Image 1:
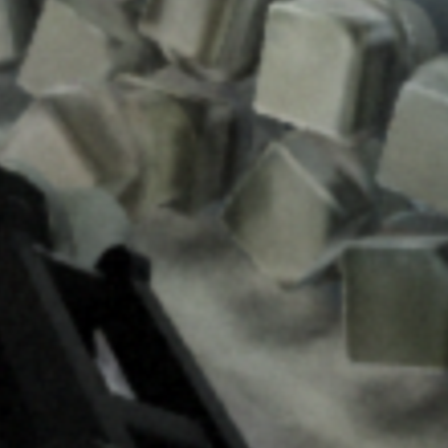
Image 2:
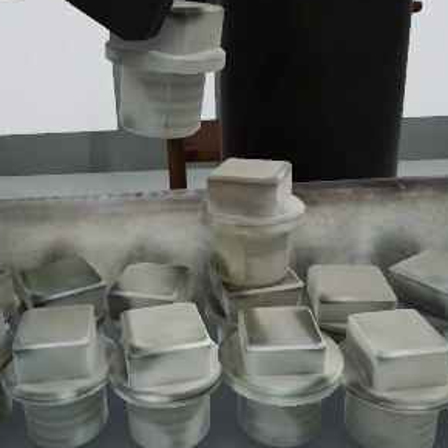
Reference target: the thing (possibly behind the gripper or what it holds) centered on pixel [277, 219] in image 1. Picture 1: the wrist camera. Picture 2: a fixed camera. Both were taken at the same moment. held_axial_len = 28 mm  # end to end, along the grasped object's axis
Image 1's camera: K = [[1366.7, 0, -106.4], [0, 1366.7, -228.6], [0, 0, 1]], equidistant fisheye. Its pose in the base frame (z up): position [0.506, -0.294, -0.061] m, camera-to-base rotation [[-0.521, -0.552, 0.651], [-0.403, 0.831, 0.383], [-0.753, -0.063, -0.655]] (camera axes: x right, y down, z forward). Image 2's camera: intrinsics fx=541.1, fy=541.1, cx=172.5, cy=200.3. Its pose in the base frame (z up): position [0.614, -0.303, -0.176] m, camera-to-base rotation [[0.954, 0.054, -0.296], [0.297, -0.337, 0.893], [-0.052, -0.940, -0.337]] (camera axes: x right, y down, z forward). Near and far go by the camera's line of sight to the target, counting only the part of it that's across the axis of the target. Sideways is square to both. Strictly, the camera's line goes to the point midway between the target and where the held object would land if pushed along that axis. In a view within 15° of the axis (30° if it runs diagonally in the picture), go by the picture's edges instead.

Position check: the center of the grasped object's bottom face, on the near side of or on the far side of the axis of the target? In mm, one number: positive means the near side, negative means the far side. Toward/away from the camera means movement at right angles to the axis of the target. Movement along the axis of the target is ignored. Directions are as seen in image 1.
-3.4
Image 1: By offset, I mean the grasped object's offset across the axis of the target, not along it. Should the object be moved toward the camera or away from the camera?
toward the camera
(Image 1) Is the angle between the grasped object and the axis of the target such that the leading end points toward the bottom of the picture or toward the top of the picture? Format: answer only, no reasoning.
Down
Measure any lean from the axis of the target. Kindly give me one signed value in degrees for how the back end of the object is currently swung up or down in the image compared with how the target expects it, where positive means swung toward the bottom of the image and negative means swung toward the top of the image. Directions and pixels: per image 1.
-9°
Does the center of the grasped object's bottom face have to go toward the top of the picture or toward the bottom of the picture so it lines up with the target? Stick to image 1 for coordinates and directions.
Down
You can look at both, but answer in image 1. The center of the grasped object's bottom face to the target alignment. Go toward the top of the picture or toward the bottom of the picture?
Down
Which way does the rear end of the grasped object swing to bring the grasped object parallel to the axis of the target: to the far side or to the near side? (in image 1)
Near side
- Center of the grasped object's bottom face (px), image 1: (90, 255)
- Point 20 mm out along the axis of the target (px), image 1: (203, 244)
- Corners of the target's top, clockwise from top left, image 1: (271, 139), (347, 219), (283, 297), (211, 218)
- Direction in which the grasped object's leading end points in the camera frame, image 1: [0.81, 0.19, 0.56]
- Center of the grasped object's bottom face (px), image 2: (159, 126)
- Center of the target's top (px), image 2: (150, 276)
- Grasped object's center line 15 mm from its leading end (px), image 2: (164, 64)
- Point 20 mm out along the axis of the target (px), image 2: (145, 206)
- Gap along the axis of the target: 40.4 mm
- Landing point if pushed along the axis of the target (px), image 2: (168, 275)
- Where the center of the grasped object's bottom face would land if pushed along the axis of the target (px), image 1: (254, 205)
